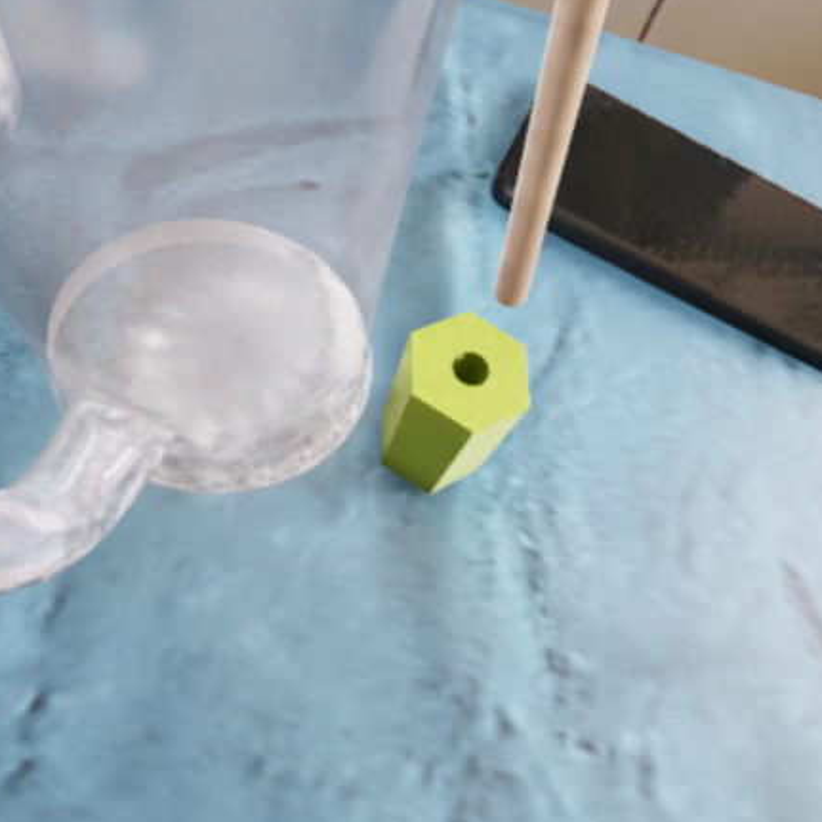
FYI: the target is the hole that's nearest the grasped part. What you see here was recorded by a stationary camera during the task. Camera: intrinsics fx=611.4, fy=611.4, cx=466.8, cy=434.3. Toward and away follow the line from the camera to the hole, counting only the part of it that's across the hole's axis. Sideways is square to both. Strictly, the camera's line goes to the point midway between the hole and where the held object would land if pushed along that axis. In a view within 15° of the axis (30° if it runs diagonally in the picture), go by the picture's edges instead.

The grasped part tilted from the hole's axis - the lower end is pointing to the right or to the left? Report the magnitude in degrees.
11 degrees right

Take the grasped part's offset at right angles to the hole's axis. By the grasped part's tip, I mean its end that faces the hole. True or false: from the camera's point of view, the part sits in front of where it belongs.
False

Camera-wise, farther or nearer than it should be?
Farther

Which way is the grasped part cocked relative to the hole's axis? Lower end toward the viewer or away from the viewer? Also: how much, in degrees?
4 degrees toward

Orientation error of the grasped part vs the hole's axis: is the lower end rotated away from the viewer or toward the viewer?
Toward

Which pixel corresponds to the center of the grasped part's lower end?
(509,296)

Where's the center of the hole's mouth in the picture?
(470,368)

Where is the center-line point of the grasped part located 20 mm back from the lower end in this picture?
(528,216)

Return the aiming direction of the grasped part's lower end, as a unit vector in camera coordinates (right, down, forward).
[-0.12, 0.53, 0.84]

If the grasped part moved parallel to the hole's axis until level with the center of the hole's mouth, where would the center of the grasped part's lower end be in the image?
(475,356)

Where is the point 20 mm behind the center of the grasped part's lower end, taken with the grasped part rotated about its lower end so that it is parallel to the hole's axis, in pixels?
(546,231)
